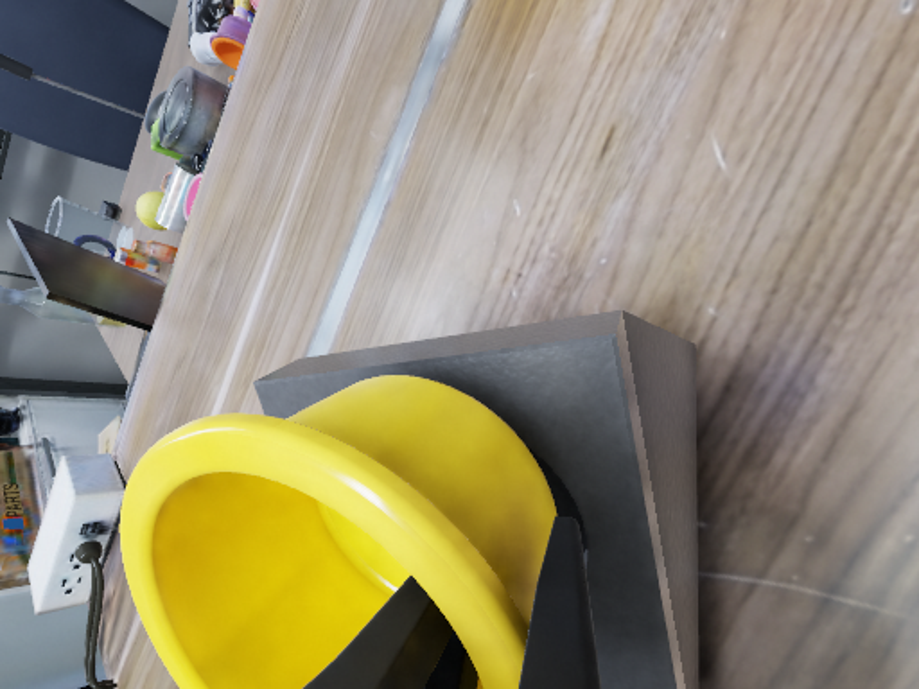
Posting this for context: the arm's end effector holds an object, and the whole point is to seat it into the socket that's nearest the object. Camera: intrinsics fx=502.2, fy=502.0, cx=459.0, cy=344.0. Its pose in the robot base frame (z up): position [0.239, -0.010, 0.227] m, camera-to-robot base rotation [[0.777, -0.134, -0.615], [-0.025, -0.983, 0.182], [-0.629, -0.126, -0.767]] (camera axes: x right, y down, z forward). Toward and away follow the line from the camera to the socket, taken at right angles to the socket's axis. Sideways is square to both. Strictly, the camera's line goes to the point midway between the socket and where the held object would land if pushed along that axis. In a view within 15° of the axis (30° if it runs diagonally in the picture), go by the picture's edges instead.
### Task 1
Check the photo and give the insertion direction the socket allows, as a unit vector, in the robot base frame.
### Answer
[-0.24, 0.45, -0.86]
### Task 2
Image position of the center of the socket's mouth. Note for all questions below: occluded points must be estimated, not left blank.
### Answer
[459, 529]
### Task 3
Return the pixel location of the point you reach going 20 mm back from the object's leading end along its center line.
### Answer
[382, 553]
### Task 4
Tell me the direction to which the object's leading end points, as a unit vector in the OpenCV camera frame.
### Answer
[0.40, -0.31, 0.86]
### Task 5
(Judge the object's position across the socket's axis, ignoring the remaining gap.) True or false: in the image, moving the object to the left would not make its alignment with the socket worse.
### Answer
False
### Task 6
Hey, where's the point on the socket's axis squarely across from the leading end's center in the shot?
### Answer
[440, 563]
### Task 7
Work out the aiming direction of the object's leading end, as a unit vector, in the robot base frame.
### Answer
[-0.18, 0.45, -0.88]
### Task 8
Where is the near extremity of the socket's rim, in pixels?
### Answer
[518, 440]
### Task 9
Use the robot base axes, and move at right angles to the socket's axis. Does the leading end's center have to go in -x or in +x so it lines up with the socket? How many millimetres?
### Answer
2.5 mm -x
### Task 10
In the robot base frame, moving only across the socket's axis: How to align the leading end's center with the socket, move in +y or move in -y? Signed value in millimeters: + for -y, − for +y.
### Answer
16.9
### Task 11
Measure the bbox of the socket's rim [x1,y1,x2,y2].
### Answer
[351, 415, 586, 631]
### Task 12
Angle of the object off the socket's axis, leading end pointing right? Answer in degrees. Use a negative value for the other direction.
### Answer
3
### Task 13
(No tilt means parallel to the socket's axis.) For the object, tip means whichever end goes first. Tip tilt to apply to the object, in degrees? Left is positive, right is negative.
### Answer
+3°
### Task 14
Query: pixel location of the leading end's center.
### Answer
[425, 499]
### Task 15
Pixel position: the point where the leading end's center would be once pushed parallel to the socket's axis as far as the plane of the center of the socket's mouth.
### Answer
[446, 469]
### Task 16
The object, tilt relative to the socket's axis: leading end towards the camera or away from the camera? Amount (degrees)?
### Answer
2° towards
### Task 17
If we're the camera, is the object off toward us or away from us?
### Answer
toward us
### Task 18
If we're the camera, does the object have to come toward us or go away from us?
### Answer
away from us
